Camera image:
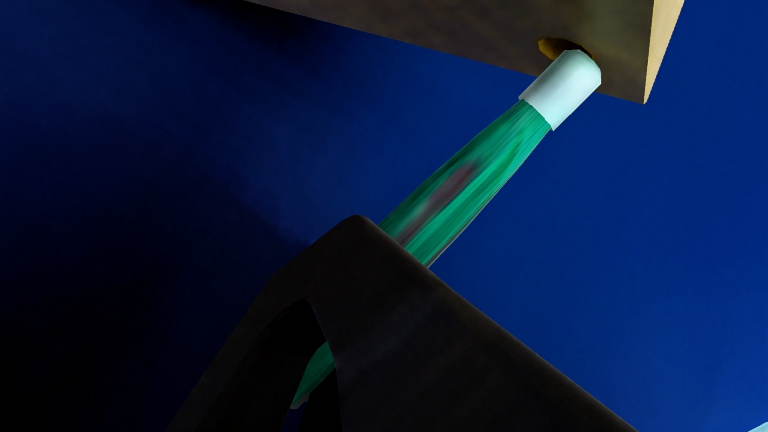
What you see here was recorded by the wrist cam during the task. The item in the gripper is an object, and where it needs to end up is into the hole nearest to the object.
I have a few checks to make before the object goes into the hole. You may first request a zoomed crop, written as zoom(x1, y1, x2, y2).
zoom(368, 0, 768, 400)
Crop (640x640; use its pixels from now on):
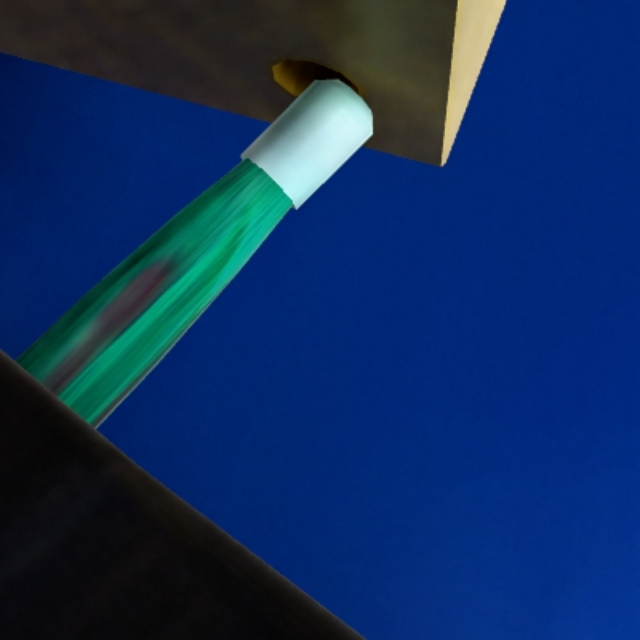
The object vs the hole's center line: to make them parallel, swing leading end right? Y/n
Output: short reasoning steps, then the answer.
Leading end at [354, 96]
20 mm back along its center line: [148, 300]
If it were straight, that would be at [251, 360]
The difference has a component of 119.1 px left
At about 14.61 px/mm, that's 119.1 / 14.61 = 8.2 mm
Its rear end leans asin(8.2 / 20) = 24° that way, so its leading end points right
Answer: No
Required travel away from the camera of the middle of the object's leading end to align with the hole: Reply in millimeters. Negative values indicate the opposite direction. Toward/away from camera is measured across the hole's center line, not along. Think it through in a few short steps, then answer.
Leading end at [354, 96], hole at [315, 83]
Gap along the axis ≈ 1.9 mm
Pushed straight in, it lands at [364, 71]
Its miss has a component of 26.8 px closer to the camera
Scale that way ≈ 6.15 px/mm
Offset = 26.8 / 6.15 = 4.4 mm
Answer: 4.4
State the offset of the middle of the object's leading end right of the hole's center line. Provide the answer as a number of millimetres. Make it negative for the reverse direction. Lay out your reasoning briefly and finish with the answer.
Leading end at [354, 96], hole at [315, 83]
Gap along the axis ≈ 1.9 mm
Pushed straight in, it lands at [364, 71]
Its miss has a component of 41.0 px right
Scale that way ≈ 14.17 px/mm
Offset = 41.0 / 14.17 = 2.9 mm
Answer: 2.9
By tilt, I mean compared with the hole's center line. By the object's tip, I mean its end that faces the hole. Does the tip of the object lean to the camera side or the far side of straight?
It leans to the camera side, by 10°.
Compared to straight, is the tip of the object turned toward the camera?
Yes
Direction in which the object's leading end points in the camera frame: [0.70, -0.70, -0.10]
